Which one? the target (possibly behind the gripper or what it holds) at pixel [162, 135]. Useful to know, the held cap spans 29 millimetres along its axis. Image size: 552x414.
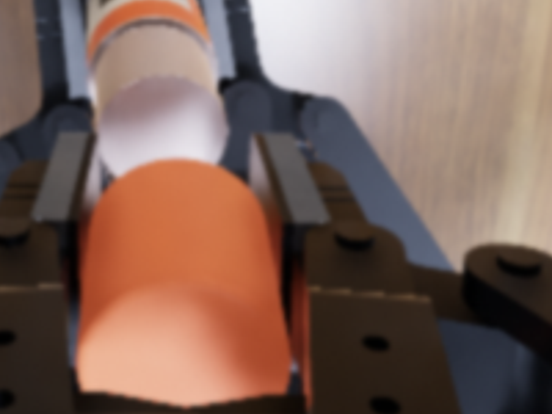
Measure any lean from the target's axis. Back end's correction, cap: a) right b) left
a
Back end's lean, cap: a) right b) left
b
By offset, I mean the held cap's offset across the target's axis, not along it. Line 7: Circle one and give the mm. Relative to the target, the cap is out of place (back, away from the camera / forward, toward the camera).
Back, away from the camera, 2.2 mm
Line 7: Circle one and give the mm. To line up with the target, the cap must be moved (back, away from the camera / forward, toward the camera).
Forward, toward the camera, 2.2 mm
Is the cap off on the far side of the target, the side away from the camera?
Yes
